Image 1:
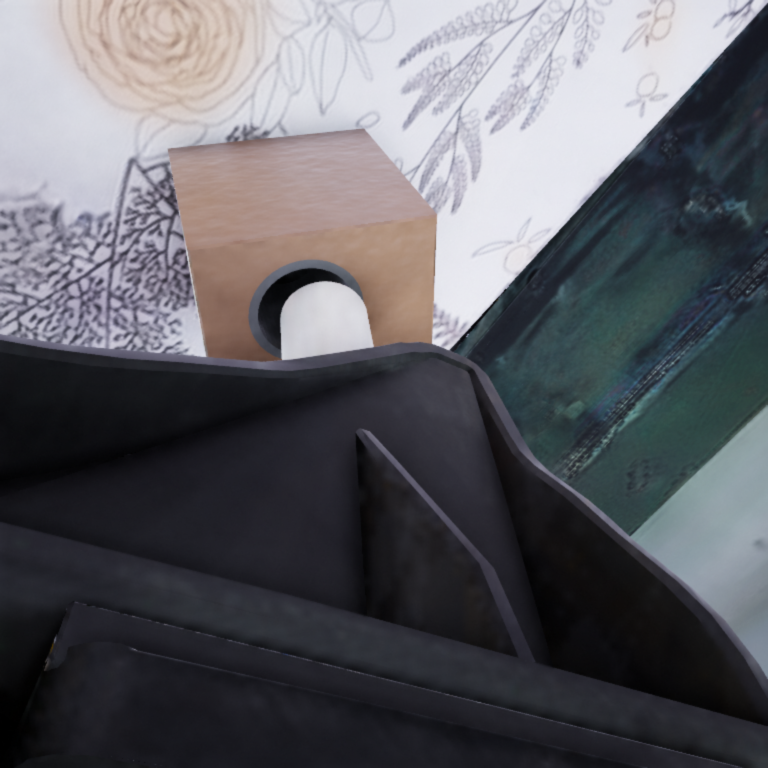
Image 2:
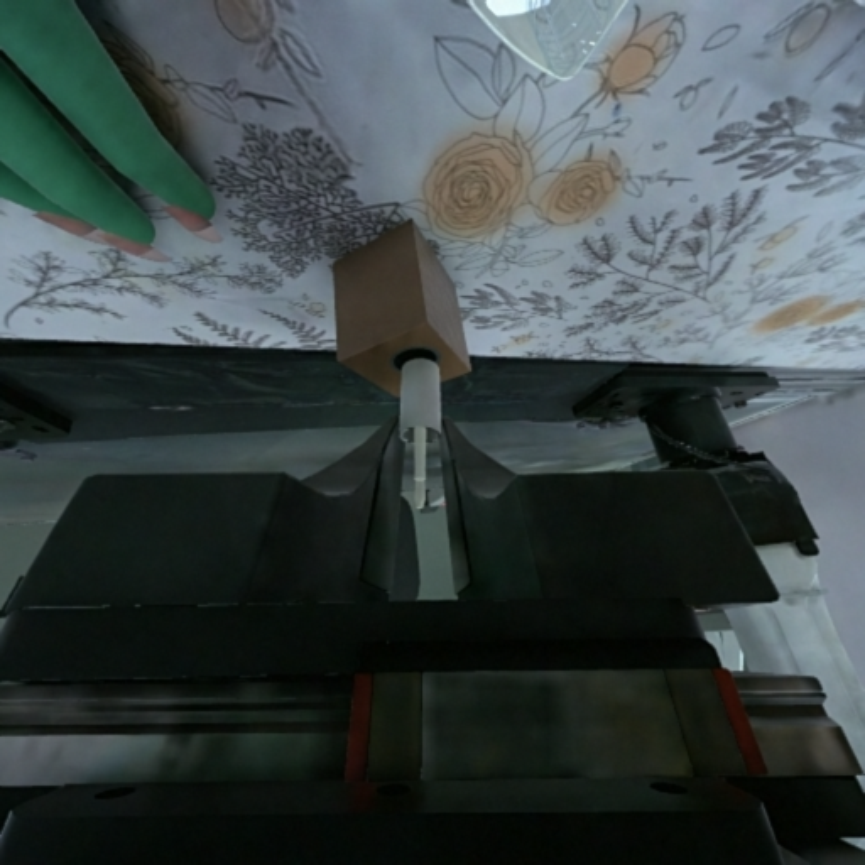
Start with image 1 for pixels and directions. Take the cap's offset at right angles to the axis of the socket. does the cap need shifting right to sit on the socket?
no
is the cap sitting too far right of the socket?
yes
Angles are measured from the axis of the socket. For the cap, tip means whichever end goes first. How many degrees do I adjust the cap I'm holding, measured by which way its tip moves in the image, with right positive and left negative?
-9.8°
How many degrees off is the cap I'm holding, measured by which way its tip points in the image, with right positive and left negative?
9.8°
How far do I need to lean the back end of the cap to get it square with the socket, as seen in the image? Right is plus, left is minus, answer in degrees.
9.8°
